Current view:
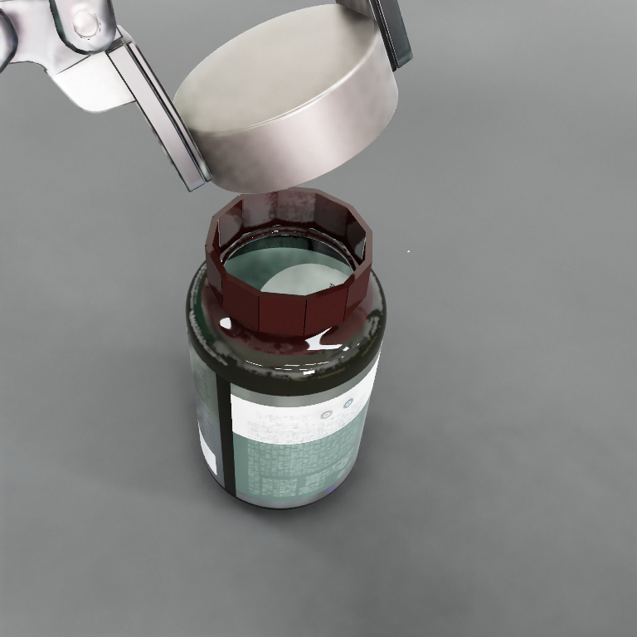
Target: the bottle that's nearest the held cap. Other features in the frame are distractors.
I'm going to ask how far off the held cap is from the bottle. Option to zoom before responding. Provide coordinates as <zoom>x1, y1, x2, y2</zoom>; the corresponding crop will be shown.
<zoom>90, 10, 460, 380</zoom>
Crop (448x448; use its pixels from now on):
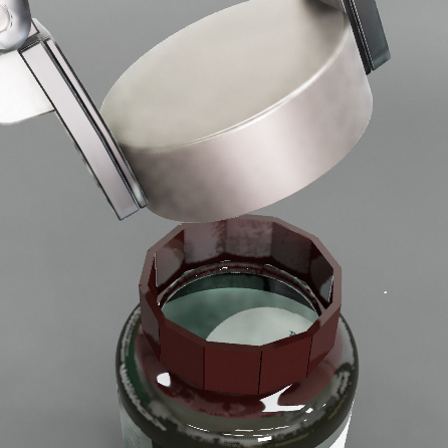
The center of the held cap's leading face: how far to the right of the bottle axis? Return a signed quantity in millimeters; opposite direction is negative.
1
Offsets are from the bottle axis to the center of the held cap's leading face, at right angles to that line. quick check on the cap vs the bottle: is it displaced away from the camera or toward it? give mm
away from the camera, 11 mm
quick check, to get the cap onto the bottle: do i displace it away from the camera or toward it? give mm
toward the camera, 11 mm
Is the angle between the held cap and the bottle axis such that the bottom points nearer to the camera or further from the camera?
nearer
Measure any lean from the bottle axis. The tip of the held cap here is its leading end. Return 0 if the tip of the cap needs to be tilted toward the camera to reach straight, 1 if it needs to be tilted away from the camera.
1
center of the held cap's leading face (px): (251, 139)
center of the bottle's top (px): (242, 276)
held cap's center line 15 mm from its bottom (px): (223, 78)
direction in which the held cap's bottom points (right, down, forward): [0.35, 0.64, 0.68]
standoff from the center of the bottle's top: 30 mm
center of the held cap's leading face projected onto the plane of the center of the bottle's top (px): (245, 246)
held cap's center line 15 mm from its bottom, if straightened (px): (254, 75)
